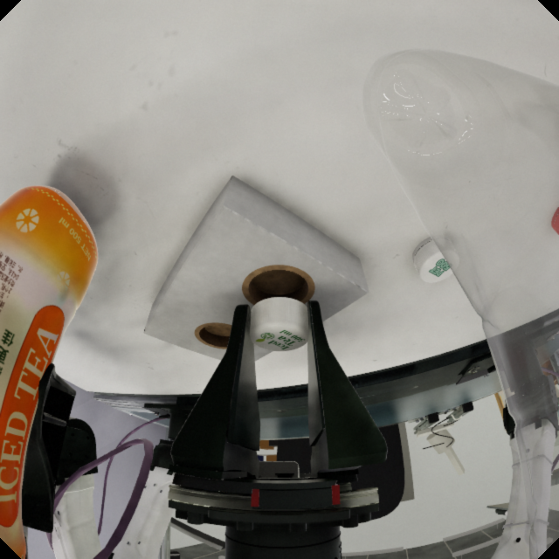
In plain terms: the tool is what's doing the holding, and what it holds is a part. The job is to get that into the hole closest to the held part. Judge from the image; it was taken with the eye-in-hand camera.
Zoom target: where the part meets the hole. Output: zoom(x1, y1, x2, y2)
zoom(210, 230, 350, 370)
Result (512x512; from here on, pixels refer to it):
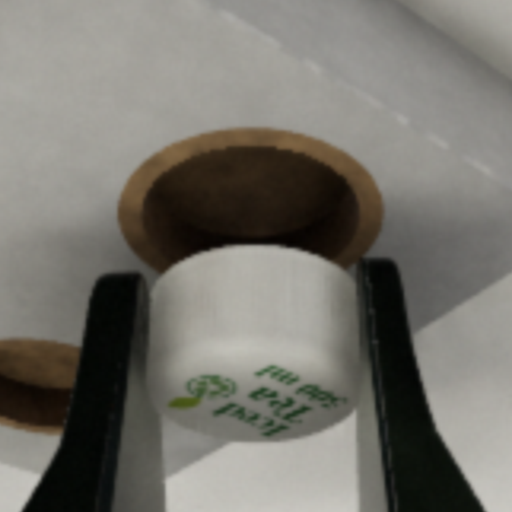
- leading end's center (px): [255, 306]
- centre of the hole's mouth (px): [250, 220]
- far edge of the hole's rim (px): [251, 283]
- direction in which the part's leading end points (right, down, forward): [0.00, -0.76, 0.65]
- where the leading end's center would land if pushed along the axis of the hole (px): [255, 253]
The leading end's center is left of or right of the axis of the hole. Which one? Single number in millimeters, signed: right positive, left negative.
+0.6
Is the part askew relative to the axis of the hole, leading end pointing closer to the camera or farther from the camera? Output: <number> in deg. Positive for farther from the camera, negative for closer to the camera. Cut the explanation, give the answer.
-1
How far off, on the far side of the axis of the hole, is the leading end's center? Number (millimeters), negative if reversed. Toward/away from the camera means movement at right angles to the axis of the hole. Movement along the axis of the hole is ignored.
+7.9
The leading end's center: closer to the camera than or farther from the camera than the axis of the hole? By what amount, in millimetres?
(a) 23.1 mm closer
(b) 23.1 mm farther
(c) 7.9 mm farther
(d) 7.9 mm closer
c
